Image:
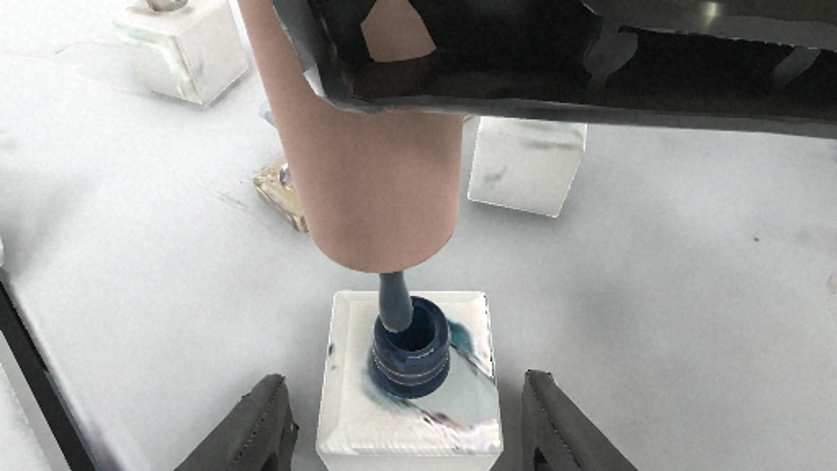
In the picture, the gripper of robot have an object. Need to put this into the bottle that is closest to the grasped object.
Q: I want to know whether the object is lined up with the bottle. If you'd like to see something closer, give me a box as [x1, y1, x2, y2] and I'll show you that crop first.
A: [320, 190, 500, 370]
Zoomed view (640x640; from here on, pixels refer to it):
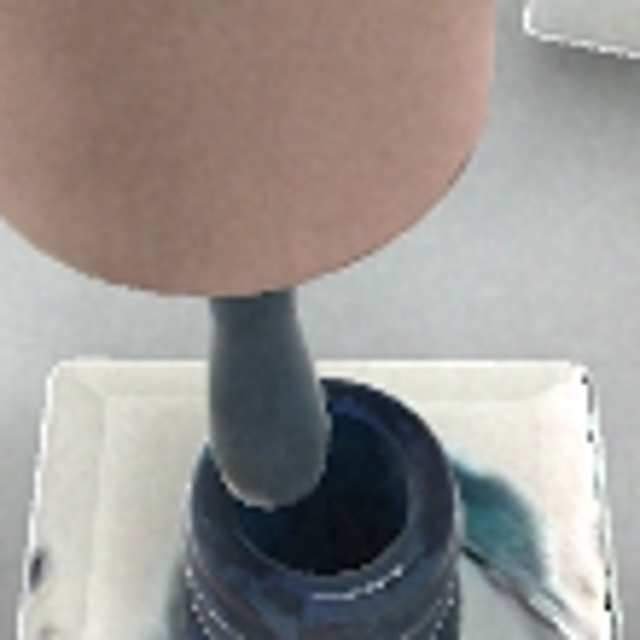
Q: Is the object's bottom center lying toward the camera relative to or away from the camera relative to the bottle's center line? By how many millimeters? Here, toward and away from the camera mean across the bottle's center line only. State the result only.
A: toward, 0.4 mm
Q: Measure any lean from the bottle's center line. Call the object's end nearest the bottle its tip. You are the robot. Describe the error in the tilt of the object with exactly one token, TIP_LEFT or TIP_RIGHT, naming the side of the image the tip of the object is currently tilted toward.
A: TIP_RIGHT
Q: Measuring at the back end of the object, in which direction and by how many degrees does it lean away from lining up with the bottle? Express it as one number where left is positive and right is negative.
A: +2°
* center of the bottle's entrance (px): (323, 484)
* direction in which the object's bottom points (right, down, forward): [0.02, 0.61, 0.79]
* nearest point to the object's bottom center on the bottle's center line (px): (323, 462)
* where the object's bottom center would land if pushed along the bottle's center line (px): (274, 492)
